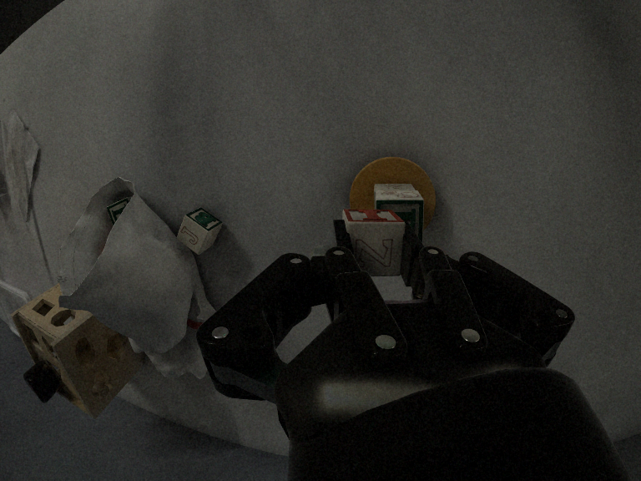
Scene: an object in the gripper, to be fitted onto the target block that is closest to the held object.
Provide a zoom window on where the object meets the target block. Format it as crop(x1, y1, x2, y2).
crop(300, 150, 480, 330)
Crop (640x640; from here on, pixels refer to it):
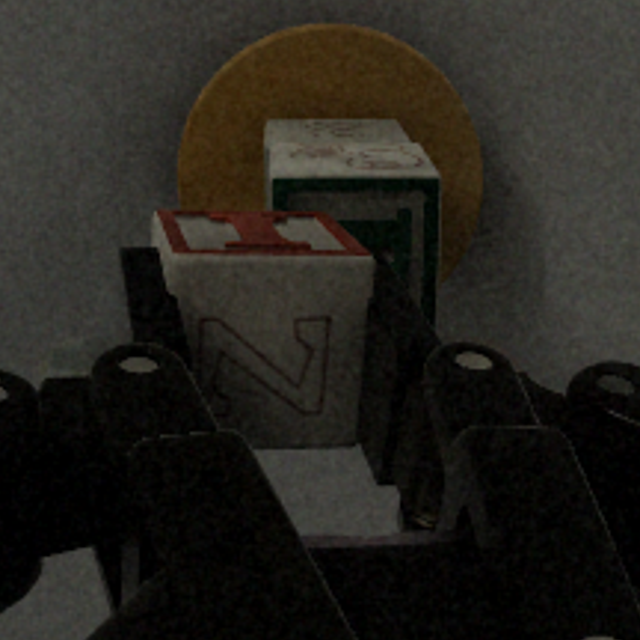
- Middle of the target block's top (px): (355, 259)
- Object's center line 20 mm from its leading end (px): (257, 334)
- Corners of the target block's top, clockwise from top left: (267, 174), (443, 173), (437, 341), (270, 341)
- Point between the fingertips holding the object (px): (246, 307)
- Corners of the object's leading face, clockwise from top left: (152, 208), (328, 210), (316, 378), (148, 379)
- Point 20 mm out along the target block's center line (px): (364, 296)
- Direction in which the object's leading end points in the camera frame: [-0.01, -0.31, 0.95]
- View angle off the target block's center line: 17.2 deg
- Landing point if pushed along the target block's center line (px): (238, 286)
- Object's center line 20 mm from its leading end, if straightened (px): (232, 338)

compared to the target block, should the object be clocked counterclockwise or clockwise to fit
counterclockwise

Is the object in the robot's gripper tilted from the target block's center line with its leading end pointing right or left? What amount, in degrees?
11.2 deg left

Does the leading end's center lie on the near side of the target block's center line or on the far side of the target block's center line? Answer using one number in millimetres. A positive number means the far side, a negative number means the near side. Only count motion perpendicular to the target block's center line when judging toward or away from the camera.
3.9

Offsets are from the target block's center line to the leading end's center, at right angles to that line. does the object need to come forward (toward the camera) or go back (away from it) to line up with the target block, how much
forward, 3.9 mm
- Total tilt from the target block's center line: 11.2 deg
